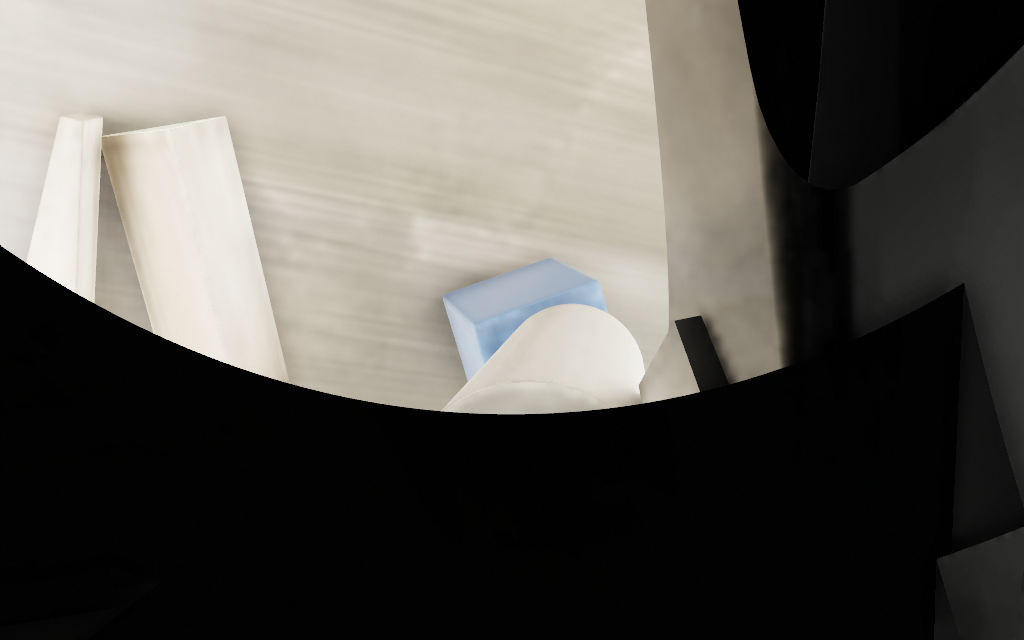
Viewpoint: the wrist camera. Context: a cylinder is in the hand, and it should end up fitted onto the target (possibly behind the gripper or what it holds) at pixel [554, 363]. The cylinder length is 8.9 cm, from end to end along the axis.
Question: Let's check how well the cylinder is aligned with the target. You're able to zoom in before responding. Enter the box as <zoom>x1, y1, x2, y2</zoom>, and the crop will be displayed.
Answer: <zoom>420, 130, 800, 510</zoom>
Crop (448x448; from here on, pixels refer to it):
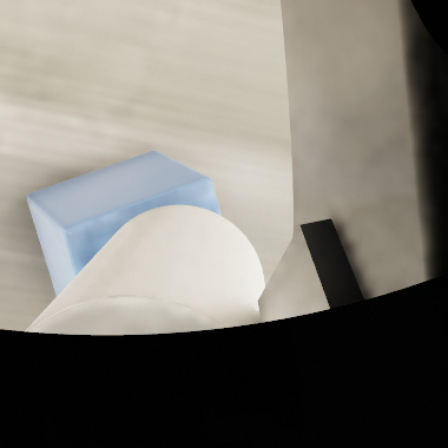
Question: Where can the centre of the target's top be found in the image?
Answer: [159, 275]
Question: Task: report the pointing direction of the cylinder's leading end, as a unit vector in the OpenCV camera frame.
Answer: [0.12, -0.11, 0.99]
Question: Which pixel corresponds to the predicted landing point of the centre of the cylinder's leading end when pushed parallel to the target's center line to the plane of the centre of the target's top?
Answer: [159, 272]
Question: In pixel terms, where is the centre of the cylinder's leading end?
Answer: [179, 288]
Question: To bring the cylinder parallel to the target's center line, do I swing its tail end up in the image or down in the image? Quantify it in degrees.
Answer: Down, 7.8 degrees
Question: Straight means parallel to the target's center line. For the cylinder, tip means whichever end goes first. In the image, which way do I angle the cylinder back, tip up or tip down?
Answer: Tip up
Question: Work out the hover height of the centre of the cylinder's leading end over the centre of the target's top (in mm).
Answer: 9.9 mm
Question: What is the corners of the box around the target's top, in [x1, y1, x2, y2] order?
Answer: [62, 175, 248, 373]
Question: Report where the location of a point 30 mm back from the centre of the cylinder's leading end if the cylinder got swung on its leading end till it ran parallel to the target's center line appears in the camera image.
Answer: [253, 347]
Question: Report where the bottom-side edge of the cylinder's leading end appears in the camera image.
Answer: [177, 370]
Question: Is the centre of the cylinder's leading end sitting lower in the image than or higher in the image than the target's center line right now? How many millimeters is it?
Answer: Higher, 0.5 mm
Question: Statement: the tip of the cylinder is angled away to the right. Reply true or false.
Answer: true
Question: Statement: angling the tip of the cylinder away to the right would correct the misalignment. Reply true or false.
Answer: false
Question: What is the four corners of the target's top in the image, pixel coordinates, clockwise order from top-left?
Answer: [62, 229], [213, 175], [248, 317], [104, 373]
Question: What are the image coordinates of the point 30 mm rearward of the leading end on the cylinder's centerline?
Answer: [168, 323]
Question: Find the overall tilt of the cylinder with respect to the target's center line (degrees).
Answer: 25.4 degrees
